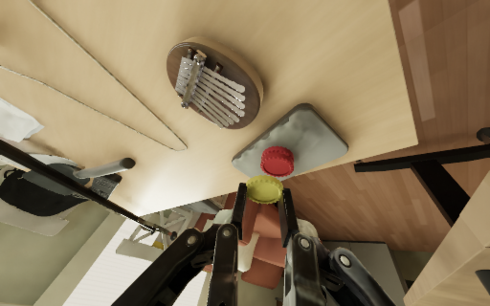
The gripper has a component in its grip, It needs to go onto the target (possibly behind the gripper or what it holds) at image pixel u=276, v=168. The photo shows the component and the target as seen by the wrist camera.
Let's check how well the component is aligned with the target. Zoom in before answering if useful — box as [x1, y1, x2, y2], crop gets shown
[200, 120, 310, 230]
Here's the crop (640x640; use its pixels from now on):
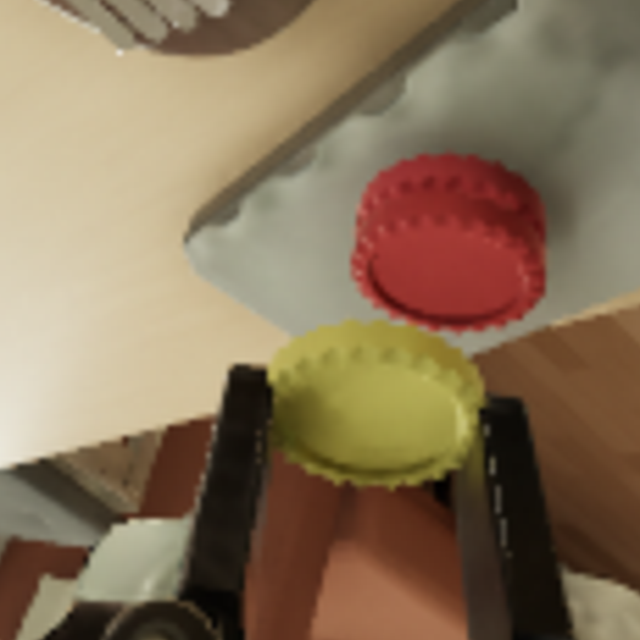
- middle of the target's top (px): (445, 281)
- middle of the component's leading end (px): (371, 391)
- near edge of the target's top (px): (455, 218)
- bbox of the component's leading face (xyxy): [263, 316, 484, 455]
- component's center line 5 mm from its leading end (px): (371, 419)
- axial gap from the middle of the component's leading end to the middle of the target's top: 25.0 mm
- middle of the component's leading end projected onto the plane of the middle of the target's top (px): (391, 259)

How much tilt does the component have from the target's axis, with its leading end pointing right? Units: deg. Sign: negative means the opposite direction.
-6

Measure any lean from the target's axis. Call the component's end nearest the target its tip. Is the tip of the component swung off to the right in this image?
No.

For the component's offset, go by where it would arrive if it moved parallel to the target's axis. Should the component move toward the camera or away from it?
away

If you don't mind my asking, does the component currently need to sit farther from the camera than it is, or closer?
farther

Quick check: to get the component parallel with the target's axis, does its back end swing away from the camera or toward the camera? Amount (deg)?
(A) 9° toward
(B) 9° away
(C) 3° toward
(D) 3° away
B

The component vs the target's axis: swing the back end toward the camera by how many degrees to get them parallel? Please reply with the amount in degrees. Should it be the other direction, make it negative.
-9

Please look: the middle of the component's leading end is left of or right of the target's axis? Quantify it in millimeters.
left, 9.1 mm

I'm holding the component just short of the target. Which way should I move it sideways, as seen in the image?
Right.
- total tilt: 11°
